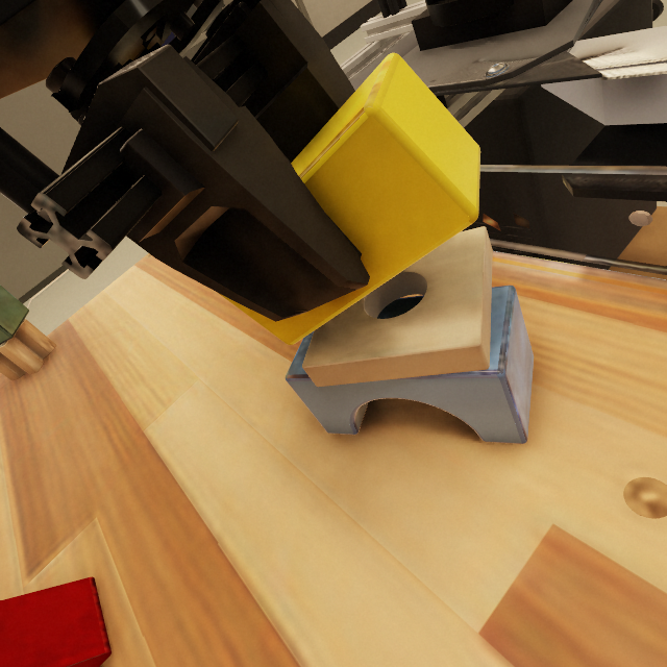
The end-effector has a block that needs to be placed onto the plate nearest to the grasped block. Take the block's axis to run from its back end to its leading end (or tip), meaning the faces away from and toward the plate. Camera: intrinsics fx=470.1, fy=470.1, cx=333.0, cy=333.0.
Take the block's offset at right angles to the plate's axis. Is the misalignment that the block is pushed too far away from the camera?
No
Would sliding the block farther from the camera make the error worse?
No
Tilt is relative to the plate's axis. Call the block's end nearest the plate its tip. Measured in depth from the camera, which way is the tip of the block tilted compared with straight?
Toward the camera
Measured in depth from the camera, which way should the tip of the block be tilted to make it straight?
Away from the camera
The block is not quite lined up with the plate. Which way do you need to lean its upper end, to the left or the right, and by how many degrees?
To the right, 21°
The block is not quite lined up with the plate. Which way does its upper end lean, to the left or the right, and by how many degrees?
To the left, 21°
